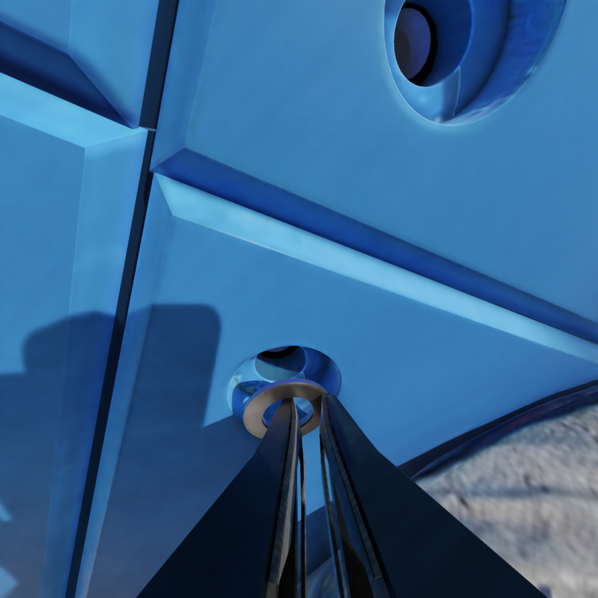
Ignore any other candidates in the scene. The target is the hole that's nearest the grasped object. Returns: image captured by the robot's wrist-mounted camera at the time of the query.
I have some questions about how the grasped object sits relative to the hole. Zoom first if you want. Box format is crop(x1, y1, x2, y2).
crop(170, 300, 370, 500)
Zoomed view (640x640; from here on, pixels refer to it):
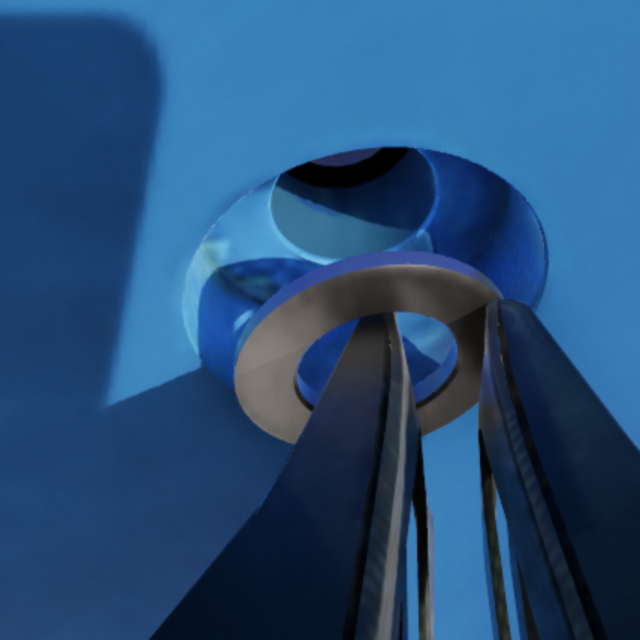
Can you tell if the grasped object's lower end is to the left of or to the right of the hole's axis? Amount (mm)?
0.7 mm left
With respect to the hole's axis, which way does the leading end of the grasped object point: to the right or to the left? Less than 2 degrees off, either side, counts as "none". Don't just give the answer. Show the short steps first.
Leading end at (374, 347)
10 mm back along its center line: (390, 433)
If it were straight, that would be at (388, 430)
The difference has a component of 1.5 px to the right
At about 10.2 px/mm, that's 1.5 / 10.2 = 0.1 mm
Its tail end leans asin(0.1 / 10) = 1° that way, so its leading end points to the left
So: none
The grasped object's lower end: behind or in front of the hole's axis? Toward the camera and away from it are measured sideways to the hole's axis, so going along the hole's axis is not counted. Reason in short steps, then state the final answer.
Leading end at (374, 347), hole at (372, 293)
Gap along the axis ≈ 4.2 mm
Pushed straight in, it lands at (369, 317)
Its miss has a component of 23.2 px away from the viewer
Scale that way ≈ 6.33 px/mm
Offset = 23.2 / 6.33 = 3.7 mm
So: Behind
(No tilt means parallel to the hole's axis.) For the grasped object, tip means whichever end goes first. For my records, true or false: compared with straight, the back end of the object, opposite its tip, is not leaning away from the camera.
False
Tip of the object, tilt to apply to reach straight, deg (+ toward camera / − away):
-3°
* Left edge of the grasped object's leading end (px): (236, 378)
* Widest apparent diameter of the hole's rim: 365 px
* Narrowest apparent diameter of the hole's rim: 259 px
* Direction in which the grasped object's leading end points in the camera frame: [-0.19, -0.52, 0.83]
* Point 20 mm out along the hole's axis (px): (401, 460)
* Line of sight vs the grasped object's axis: 54 degrees
